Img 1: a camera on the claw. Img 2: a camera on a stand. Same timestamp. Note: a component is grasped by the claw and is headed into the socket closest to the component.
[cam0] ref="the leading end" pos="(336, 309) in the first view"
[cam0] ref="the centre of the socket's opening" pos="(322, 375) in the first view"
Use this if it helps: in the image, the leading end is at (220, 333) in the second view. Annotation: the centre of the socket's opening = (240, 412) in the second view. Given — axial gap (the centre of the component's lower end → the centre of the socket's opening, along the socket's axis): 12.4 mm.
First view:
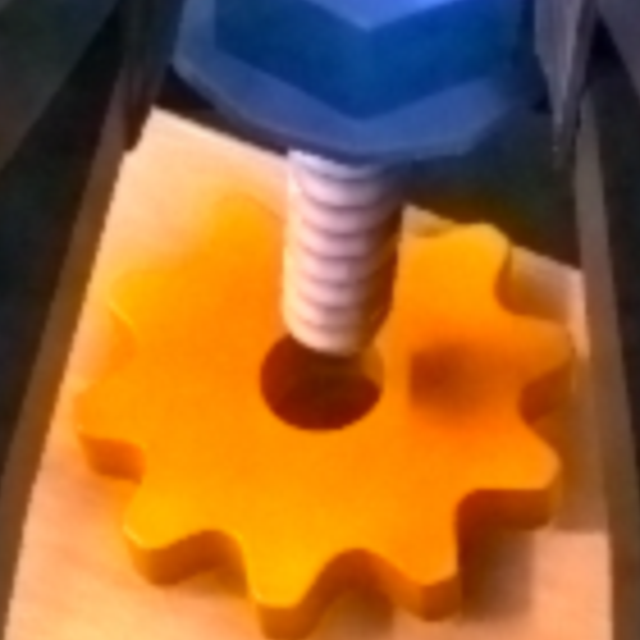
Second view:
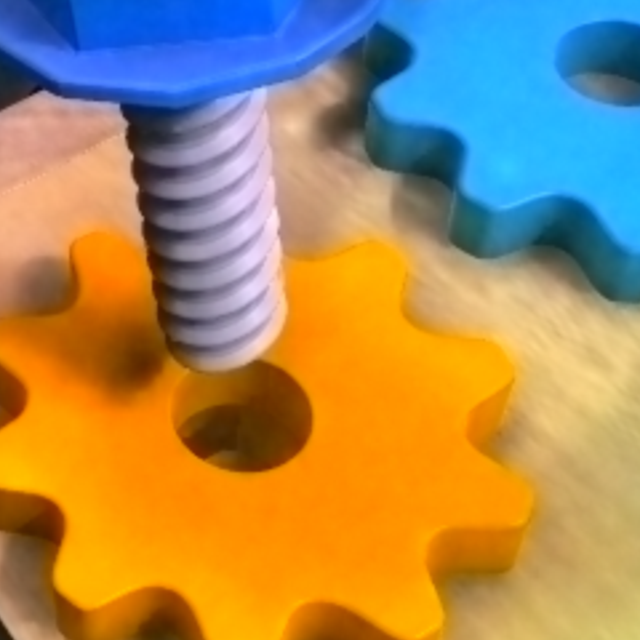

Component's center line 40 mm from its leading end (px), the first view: (360, 53)
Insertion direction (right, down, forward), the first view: [0.05, 0.59, 0.80]
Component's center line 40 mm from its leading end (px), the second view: (177, 25)
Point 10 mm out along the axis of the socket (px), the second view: (244, 356)

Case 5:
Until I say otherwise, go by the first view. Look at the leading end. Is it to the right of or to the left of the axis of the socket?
Right

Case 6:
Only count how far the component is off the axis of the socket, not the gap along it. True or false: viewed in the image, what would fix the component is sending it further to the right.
False
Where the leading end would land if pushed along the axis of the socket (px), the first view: (344, 373)

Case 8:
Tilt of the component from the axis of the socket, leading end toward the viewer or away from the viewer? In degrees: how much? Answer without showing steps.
Away, 1°

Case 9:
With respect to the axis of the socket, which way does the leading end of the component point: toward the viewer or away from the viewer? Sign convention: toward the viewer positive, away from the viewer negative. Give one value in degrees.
-1
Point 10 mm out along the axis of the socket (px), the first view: (315, 325)
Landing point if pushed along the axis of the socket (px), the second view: (216, 404)

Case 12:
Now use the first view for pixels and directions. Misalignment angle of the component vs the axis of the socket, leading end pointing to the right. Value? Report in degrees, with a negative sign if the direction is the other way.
-7

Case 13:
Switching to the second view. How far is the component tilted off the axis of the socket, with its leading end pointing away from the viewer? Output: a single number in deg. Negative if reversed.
-3

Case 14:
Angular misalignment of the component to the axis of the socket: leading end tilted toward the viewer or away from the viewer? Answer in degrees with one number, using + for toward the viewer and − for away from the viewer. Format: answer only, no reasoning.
3

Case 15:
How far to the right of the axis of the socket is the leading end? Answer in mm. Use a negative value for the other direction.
-2.3
